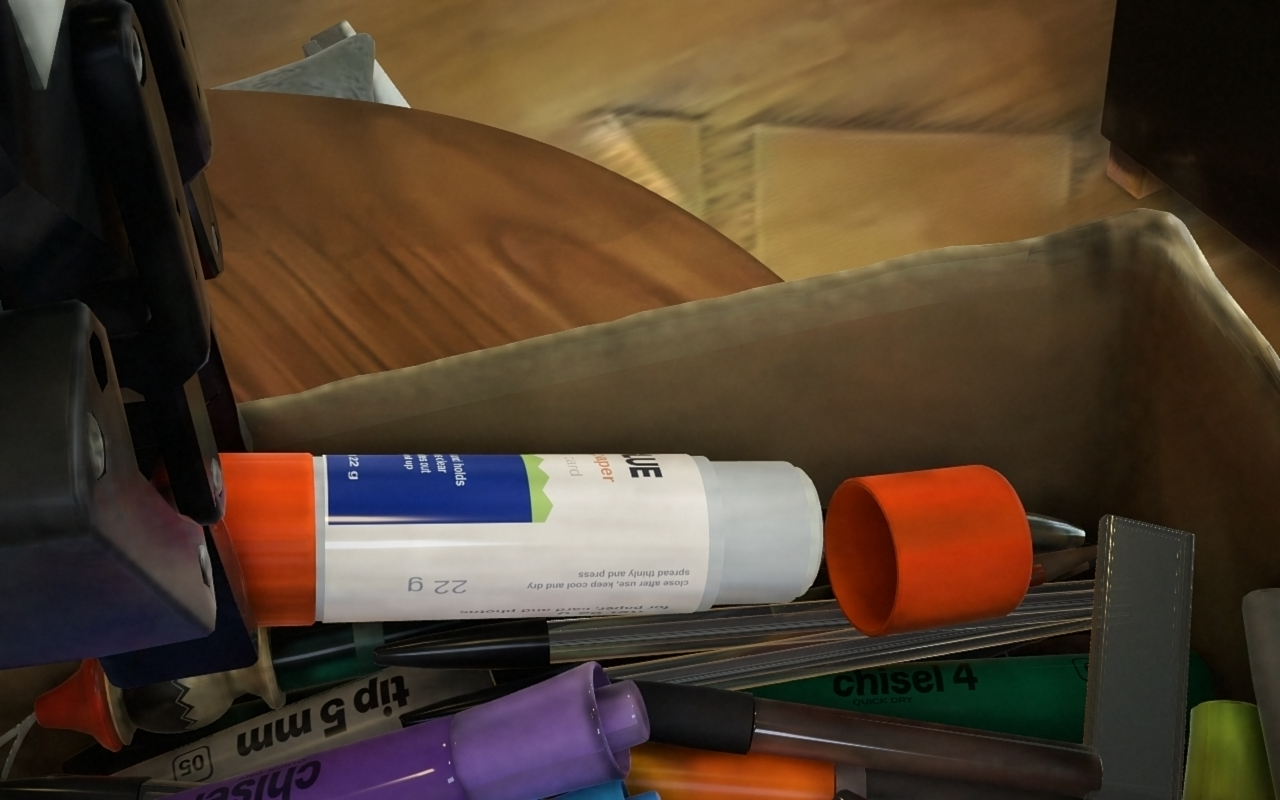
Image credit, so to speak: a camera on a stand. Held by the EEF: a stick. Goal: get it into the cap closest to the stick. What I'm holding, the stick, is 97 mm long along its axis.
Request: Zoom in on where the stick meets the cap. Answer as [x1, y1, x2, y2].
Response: [350, 90, 1060, 800]
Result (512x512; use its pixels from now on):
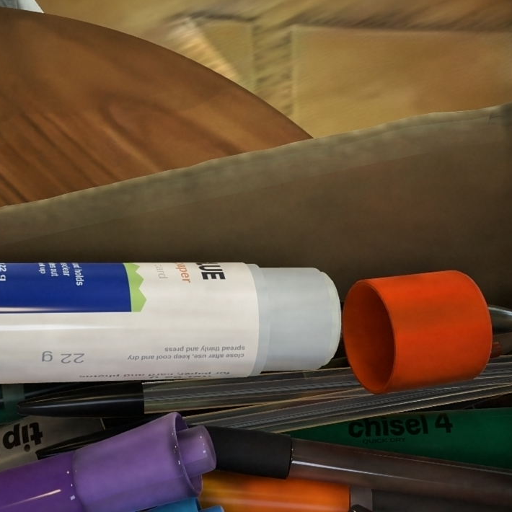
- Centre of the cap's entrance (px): (367, 337)
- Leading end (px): (325, 318)
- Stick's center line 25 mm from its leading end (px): (222, 318)
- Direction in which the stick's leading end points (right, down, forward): [0.96, 0.02, 0.26]
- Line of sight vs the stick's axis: 69°
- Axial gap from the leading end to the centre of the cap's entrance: 9.6 mm
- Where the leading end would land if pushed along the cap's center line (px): (362, 314)
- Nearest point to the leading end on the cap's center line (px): (331, 341)

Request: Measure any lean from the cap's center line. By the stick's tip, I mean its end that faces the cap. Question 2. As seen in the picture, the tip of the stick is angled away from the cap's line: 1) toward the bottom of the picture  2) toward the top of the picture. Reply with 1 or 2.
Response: 1

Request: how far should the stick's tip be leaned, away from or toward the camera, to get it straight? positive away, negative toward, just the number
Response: +4°

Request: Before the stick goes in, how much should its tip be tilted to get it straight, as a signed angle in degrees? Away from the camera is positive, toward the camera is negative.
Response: +4°
